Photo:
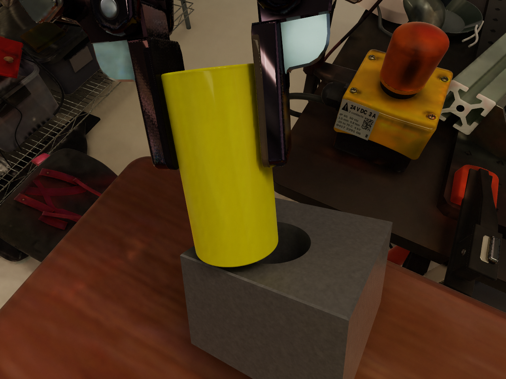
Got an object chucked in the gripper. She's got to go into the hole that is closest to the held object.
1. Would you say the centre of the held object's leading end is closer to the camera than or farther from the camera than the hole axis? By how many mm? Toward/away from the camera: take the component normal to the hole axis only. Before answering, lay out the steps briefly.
Leading end at [237, 243], hole at [269, 239]
Gap along the axis ≈ 3.6 mm
Pushed straight in, it lands at [237, 252]
Its miss has a component of 11.2 px closer to the camera
Scale that way ≈ 1.41 px/mm
Offset = 11.2 / 1.41 = 7.9 mm
Answer: 7.9 mm closer

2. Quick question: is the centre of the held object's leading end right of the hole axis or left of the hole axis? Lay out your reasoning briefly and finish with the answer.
Leading end at [237, 243], hole at [269, 239]
Gap along the axis ≈ 3.6 mm
Pushed straight in, it lands at [237, 252]
Its miss has a component of 31.7 px left
Scale that way ≈ 2.68 px/mm
Offset = 31.7 / 2.68 = 11.8 mm
Answer: left

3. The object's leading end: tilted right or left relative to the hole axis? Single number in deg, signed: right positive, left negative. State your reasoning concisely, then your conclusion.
Leading end at [237, 243]
50 mm back along its center line: [216, 98]
If it were straight, that would be at [229, 97]
The difference has a component of 13.5 px left
At about 3.34 px/mm, that's 13.5 / 3.34 = 4.0 mm
Its back end leans asin(4.0 / 50) = 5° that way, so its leading end points right
Answer: 5

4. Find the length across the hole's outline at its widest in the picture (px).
83

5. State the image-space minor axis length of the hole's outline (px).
42

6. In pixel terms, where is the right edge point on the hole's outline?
[310, 238]

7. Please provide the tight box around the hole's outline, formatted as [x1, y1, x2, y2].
[228, 221, 310, 263]

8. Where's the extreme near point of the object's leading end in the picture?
[235, 267]

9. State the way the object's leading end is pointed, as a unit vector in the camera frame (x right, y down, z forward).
[0.11, 0.93, 0.35]

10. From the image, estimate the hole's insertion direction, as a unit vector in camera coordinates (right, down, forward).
[0.03, 0.94, 0.35]

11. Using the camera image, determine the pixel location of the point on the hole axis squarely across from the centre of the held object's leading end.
[269, 231]
